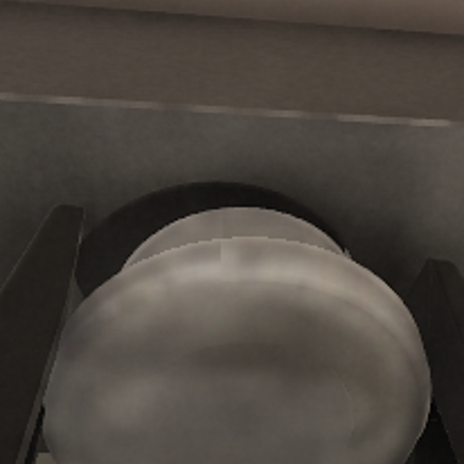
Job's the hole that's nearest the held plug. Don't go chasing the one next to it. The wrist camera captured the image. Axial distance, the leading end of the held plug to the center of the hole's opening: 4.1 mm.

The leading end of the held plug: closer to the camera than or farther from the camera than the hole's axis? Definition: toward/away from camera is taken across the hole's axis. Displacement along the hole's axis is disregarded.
Closer

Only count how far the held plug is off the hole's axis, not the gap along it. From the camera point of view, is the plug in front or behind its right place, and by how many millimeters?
In front, 2.9 mm

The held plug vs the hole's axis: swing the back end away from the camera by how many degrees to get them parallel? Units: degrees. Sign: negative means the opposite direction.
-1
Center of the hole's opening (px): [211, 305]
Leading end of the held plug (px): [236, 307]
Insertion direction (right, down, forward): [-0.12, -0.44, 0.89]
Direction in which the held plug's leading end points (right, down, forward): [-0.11, -0.45, 0.88]
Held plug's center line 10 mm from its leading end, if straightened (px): [239, 367]
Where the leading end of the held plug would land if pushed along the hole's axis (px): [235, 286]
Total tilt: 1°
